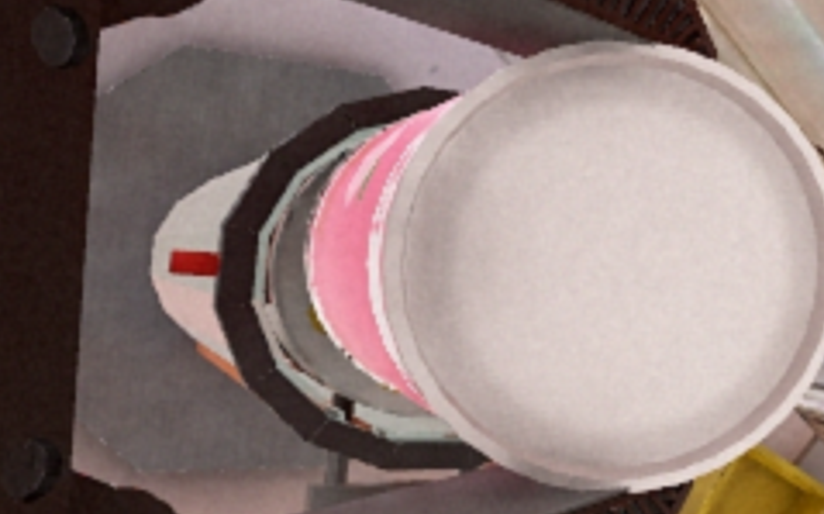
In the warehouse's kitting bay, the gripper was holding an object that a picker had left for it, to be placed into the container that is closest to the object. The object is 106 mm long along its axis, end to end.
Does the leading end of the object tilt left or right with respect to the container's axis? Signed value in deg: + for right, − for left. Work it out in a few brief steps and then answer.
Leading end at (478, 255)
50 mm back along its center line: (539, 259)
If it were straight, that would be at (554, 258)
The difference has a component of 15.5 px left
At about 6.02 px/mm, that's 15.5 / 6.02 = 2.6 mm
Its back end leans asin(2.6 / 50) = 3° that way, so its leading end points right
Final answer: 3
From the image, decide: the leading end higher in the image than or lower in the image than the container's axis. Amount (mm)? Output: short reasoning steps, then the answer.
Leading end at (478, 255), container at (448, 280)
Gap along the axis ≈ 3.4 mm
Pushed straight in, it lands at (474, 255)
Its miss has a component of 24.2 px up in the image
Scale that way ≈ 4.86 px/mm
Offset = 24.2 / 4.86 = 5.0 mm
Final answer: higher, 5.0 mm
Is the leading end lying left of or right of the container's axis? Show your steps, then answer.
Leading end at (478, 255), container at (448, 280)
Gap along the axis ≈ 3.4 mm
Pushed straight in, it lands at (474, 255)
Its miss has a component of 26.7 px right
Scale that way ≈ 5.29 px/mm
Offset = 26.7 / 5.29 = 5.0 mm
Final answer: right
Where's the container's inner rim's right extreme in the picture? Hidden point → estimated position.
(611, 277)
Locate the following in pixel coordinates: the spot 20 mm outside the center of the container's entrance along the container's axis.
(473, 282)
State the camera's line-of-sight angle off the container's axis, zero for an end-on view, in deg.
13°
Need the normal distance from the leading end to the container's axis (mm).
7.1 mm
